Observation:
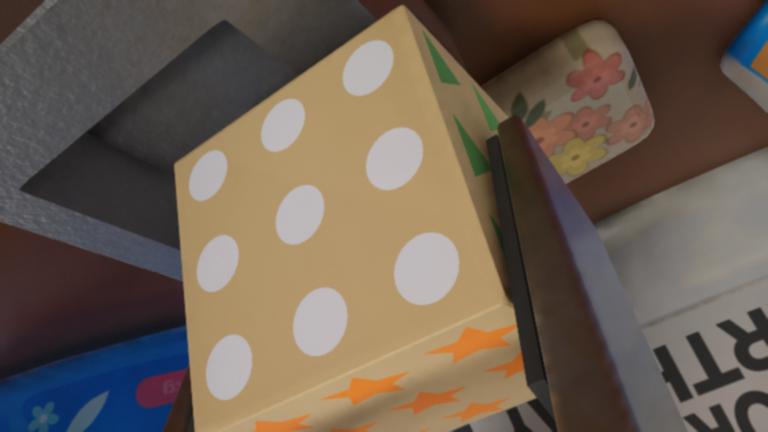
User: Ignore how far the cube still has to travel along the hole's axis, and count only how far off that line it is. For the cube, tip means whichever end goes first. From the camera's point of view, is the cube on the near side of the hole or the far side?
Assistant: The near side.

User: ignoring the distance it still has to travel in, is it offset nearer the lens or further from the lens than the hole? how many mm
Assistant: nearer the lens, 7 mm

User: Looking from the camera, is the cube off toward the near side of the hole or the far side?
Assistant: Near side

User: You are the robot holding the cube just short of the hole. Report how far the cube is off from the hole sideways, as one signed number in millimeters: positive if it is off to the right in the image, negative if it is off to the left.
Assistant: +30 mm

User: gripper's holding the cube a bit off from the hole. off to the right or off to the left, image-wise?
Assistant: to the right

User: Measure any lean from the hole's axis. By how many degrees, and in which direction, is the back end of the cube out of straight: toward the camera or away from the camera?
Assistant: 2°, away from the camera

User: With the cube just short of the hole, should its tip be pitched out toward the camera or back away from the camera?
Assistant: Back away from the camera

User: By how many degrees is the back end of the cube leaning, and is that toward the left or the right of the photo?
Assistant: 2°, toward the left.

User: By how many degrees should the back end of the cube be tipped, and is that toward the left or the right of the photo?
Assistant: 2°, toward the right.

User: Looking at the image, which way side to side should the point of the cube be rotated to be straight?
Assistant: Left
